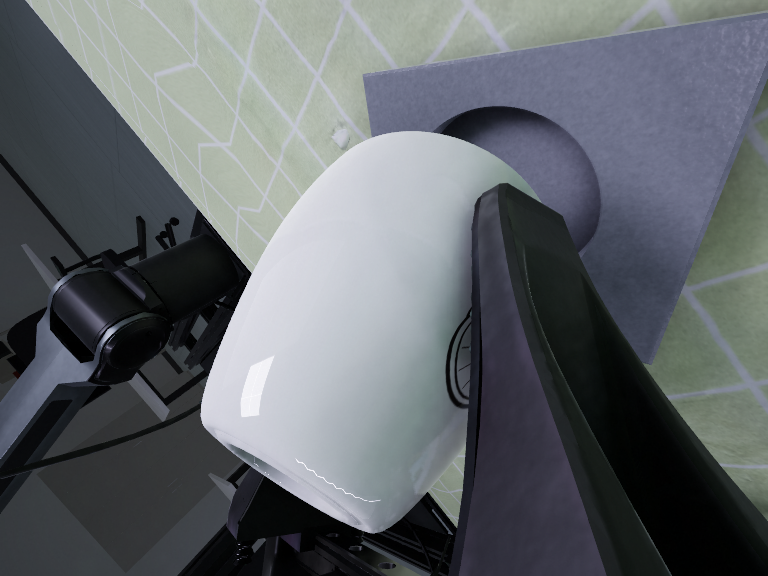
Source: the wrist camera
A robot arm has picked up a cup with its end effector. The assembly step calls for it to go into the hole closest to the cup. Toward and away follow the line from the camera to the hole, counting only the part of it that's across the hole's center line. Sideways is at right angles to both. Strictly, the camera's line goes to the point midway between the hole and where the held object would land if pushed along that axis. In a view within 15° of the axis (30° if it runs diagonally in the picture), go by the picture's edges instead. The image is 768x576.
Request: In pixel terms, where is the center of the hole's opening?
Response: (488, 209)
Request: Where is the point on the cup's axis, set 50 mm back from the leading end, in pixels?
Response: (349, 372)
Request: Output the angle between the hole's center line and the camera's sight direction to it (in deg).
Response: 30.2°
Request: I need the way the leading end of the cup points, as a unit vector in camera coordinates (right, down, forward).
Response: [0.44, -0.67, 0.59]
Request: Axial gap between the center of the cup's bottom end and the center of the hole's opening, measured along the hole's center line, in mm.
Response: 44.4 mm
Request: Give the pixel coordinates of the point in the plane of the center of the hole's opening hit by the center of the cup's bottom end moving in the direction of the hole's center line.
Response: (481, 199)
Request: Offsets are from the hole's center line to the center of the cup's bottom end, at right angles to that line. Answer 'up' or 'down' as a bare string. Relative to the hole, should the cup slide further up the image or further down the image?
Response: down
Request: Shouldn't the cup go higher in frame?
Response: No
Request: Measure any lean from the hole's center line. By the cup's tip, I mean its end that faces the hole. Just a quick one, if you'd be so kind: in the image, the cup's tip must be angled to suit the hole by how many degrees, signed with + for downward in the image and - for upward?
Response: +12.5°
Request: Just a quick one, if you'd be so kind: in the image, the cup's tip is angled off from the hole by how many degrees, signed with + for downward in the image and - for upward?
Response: -12.5°
